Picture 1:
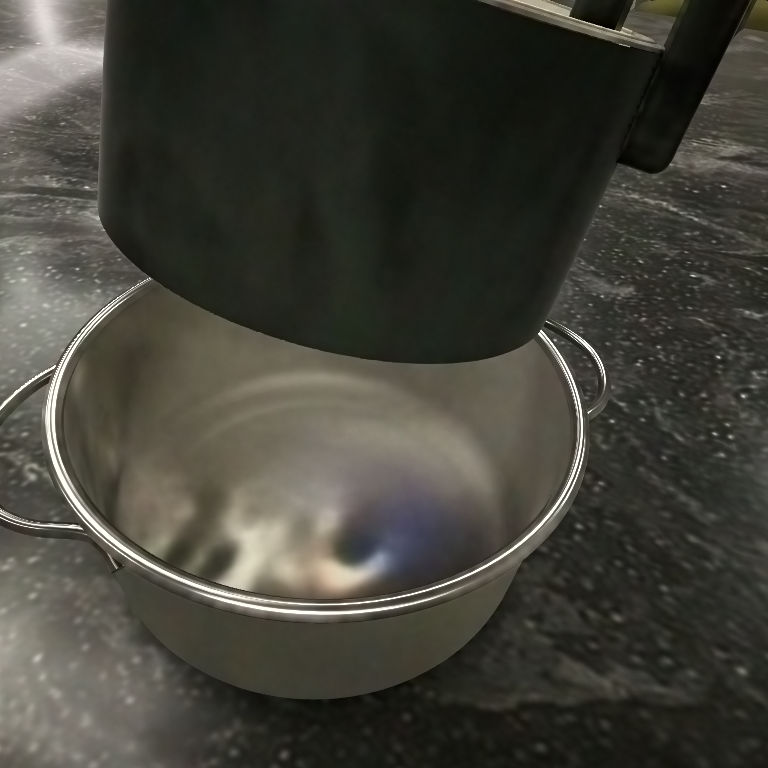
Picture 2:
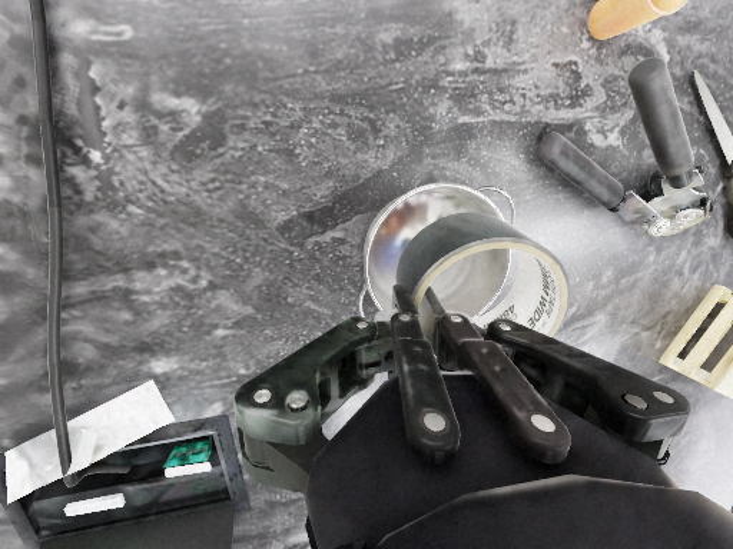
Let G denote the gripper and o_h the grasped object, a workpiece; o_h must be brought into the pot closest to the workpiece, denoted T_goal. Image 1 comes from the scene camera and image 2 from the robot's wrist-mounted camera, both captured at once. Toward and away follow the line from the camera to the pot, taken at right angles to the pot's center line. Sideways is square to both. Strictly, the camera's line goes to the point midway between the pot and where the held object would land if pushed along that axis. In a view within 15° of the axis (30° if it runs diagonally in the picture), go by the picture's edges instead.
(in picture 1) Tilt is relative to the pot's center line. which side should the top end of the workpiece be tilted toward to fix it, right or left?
left

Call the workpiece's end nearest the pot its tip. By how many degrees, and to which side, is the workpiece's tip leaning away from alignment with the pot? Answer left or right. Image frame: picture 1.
11 degrees, left

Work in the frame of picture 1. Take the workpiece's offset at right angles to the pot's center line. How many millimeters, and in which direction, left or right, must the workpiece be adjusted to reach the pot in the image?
0.7 mm, left

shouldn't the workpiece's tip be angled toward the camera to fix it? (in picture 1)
no
